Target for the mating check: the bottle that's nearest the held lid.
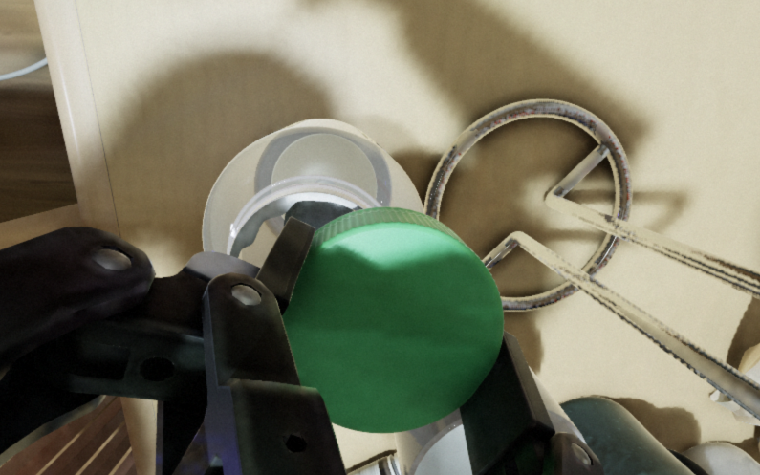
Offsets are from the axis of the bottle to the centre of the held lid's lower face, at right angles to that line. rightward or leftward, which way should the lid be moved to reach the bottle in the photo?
leftward
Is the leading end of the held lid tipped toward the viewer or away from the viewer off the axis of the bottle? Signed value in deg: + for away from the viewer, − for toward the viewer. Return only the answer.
+1.3
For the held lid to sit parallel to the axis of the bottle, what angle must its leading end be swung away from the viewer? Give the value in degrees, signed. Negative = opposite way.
-1.3
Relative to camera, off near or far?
Far
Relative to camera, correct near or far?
Near
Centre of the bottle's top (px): [314, 276]
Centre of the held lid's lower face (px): [383, 308]
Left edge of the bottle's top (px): [228, 282]
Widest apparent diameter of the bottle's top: 171 px
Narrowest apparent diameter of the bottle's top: 156 px
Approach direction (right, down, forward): [-0.11, -0.37, 0.92]
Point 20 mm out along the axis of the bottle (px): [311, 304]
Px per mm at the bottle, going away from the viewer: 3.2
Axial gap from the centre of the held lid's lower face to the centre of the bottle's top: 6.4 mm
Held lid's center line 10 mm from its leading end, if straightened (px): [387, 324]
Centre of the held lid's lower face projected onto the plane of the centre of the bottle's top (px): [381, 299]
